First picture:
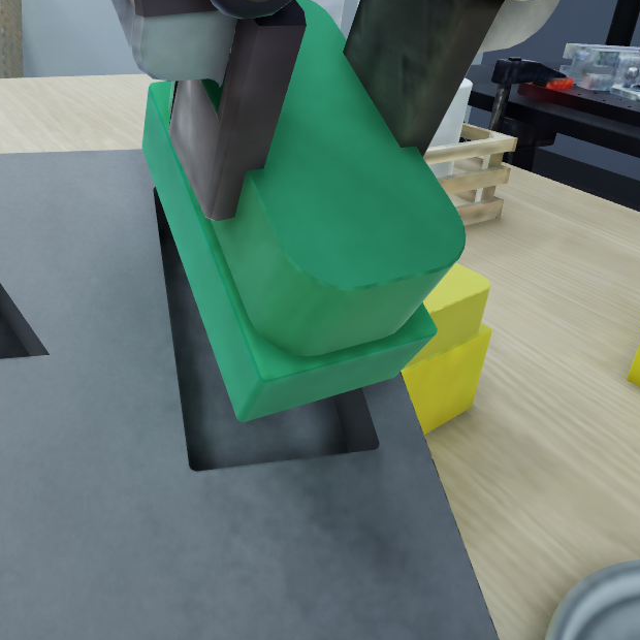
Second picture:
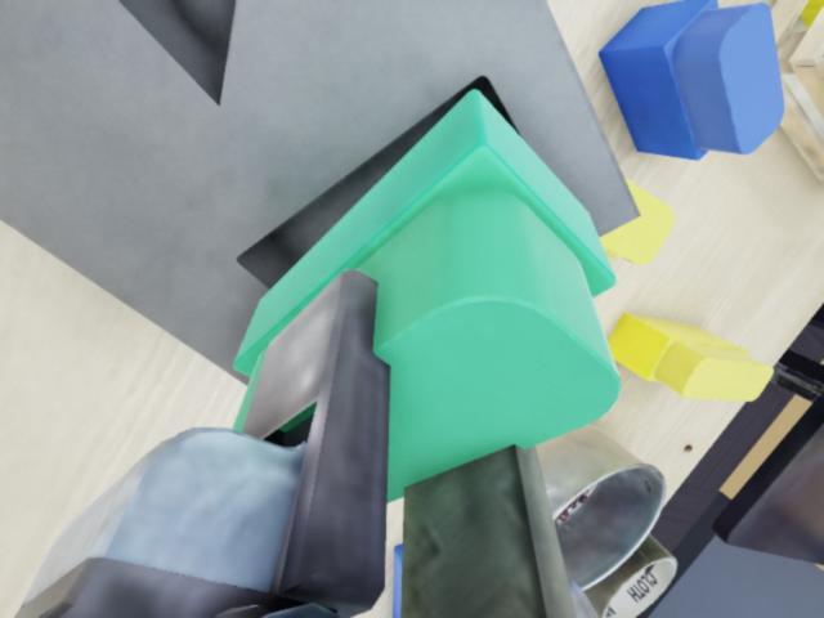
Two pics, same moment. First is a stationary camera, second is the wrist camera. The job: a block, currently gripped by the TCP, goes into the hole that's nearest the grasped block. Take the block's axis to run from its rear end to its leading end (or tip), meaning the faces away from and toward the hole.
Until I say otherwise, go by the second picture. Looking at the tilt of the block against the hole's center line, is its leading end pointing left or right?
right

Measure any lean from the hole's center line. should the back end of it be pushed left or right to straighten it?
right

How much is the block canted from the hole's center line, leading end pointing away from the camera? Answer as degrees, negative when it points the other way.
-5

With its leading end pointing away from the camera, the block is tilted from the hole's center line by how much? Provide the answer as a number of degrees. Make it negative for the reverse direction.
-5

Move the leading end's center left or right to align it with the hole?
left

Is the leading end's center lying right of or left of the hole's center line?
right

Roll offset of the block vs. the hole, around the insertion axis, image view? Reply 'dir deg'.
ccw 10

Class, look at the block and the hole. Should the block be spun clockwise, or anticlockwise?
clockwise

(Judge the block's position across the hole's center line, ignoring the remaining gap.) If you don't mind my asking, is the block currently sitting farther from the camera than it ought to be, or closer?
closer

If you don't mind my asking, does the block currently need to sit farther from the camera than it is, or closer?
farther
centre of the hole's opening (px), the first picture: (251, 300)
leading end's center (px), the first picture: (257, 249)
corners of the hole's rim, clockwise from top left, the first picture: (152, 185), (295, 179), (381, 449), (189, 472)
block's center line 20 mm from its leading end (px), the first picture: (281, 188)
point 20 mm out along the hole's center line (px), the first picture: (268, 241)
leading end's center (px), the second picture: (406, 263)
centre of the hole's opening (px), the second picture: (394, 239)
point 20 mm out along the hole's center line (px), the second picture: (391, 295)
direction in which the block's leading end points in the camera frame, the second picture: [0.05, -0.70, 0.71]
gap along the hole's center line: 12.7 mm
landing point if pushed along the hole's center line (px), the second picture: (407, 230)
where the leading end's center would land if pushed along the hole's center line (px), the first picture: (248, 285)
